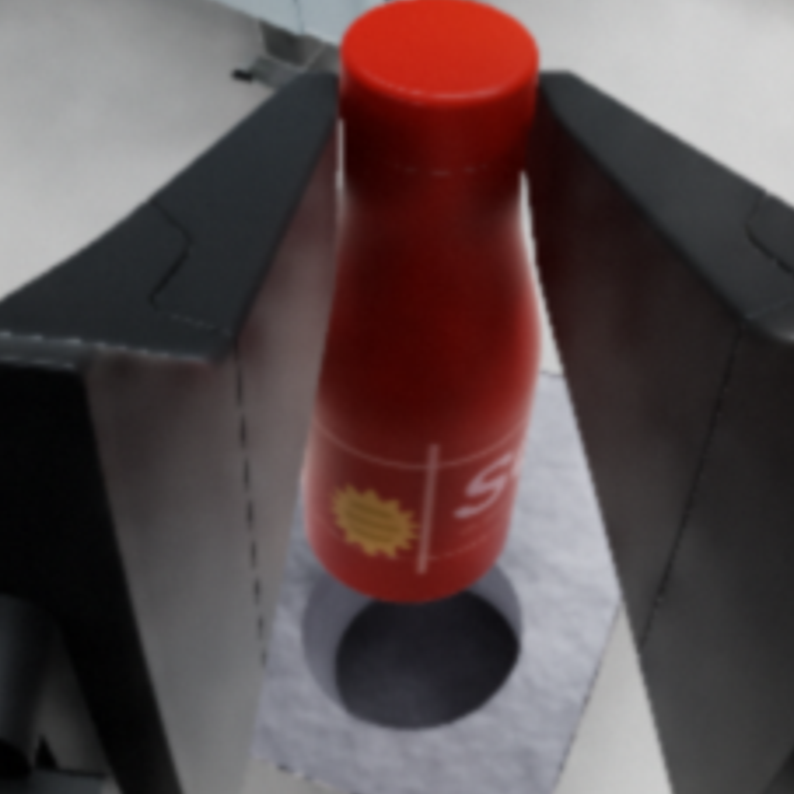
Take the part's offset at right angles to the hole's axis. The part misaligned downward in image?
No
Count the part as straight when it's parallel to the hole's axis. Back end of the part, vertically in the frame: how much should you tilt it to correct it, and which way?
15.5°, down
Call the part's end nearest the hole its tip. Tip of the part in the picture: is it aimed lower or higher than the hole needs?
lower
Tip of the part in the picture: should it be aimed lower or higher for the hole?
higher
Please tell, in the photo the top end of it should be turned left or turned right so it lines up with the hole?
left
